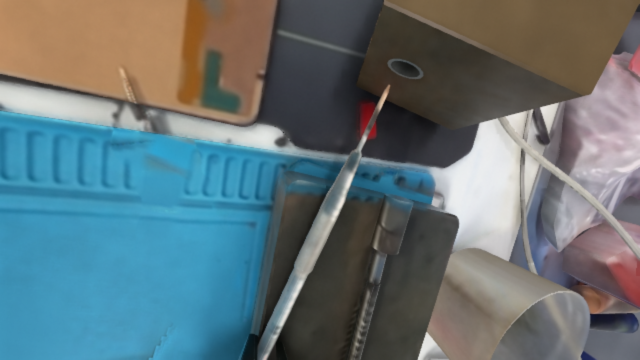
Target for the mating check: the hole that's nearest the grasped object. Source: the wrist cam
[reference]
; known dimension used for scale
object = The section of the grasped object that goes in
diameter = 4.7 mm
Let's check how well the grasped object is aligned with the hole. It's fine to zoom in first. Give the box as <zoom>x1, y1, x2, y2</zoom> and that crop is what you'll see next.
<zoom>300, 10, 450, 160</zoom>
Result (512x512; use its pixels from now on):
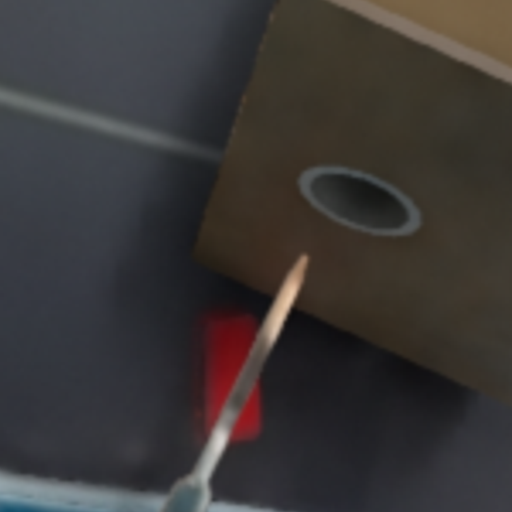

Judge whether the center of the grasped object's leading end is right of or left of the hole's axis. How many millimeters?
left, 2 mm

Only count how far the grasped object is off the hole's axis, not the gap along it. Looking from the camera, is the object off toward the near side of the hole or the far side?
Far side

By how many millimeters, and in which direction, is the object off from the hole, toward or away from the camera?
4 mm away from the camera

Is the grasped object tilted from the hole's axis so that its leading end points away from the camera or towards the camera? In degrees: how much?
towards, 4.3°

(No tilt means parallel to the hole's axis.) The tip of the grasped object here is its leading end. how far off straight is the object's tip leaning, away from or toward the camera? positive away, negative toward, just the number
-4.3°

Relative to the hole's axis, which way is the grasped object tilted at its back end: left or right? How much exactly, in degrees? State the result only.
left, 0.2°
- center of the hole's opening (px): [358, 202]
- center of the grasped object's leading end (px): [305, 254]
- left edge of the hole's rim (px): [310, 182]
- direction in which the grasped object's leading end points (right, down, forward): [0.41, -0.90, -0.15]
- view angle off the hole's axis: 67.5°
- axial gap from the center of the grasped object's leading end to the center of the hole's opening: 5 mm
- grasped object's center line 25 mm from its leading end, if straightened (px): [194, 491]
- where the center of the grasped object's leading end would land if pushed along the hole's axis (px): [327, 208]
